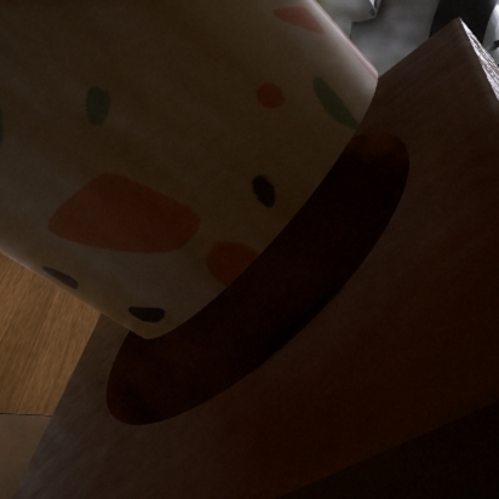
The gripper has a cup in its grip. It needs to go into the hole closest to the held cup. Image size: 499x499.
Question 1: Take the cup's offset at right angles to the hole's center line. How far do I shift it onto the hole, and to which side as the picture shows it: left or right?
9 mm to the left
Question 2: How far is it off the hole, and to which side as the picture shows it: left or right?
9 mm to the right
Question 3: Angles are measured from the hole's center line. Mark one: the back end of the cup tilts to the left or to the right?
left
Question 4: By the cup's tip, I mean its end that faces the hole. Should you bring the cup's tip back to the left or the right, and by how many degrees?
The left, 6°
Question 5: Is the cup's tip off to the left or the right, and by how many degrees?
The right, 6°
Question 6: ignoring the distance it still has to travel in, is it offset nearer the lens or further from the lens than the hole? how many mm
nearer the lens, 2 mm
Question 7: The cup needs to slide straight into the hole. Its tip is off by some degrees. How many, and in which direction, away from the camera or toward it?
5 degrees, toward the camera.
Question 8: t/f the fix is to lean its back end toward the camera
true
